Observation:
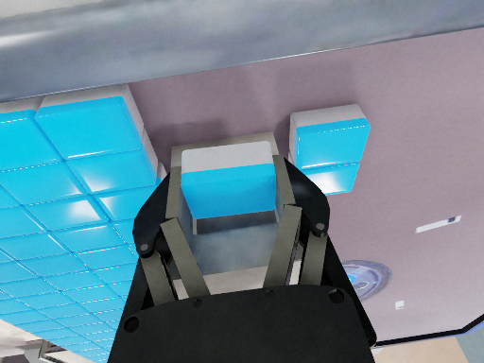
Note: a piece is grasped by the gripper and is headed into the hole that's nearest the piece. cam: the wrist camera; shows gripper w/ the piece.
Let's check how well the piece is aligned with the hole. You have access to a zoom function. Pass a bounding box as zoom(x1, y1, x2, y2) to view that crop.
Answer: zoom(170, 120, 320, 270)
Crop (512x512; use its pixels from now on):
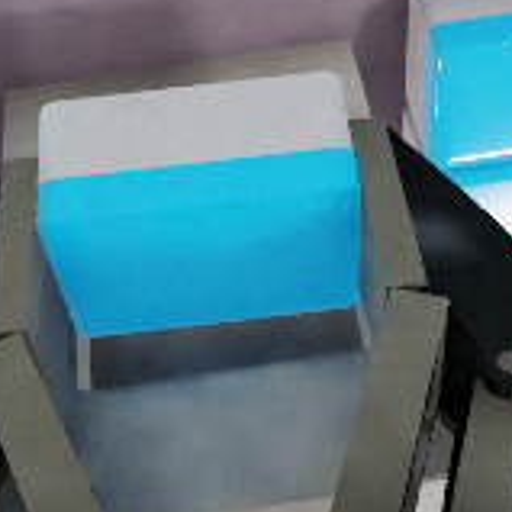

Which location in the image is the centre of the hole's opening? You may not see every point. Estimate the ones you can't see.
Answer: (217, 306)

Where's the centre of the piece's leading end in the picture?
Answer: (213, 265)

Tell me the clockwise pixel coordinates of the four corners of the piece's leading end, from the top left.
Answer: (80, 224), (336, 195), (357, 310), (80, 341)

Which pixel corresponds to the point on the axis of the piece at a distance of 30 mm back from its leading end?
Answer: (197, 165)

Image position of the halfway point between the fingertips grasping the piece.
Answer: (201, 183)

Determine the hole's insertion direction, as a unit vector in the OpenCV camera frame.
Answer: [0.09, 0.65, 0.75]

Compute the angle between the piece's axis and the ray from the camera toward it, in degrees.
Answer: 34 degrees

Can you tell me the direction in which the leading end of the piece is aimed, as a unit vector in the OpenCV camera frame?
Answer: [0.07, 0.60, 0.80]

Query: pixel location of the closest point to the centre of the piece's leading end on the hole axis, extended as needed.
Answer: (216, 299)

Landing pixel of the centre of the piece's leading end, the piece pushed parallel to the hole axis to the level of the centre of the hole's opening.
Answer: (214, 272)

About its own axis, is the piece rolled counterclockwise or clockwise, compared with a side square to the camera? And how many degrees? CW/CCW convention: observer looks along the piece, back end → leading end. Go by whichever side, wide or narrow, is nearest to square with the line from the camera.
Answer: clockwise, 4 degrees

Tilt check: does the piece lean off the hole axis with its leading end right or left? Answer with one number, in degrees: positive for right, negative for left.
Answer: -1

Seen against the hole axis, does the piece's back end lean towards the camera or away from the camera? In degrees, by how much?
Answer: towards, 4 degrees

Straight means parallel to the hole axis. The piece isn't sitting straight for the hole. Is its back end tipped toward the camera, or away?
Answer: Toward

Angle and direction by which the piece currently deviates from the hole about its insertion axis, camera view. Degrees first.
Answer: 2° clockwise

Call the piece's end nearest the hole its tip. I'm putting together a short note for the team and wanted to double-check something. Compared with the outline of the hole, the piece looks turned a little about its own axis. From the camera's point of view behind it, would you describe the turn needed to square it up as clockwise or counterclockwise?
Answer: Counterclockwise

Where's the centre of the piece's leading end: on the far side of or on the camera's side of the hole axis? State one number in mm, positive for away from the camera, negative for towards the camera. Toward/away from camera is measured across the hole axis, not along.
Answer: 7.9

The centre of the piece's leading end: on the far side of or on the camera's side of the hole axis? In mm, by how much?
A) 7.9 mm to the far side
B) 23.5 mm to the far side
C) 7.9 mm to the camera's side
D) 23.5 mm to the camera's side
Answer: A

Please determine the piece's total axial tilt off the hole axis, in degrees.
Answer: 5 degrees
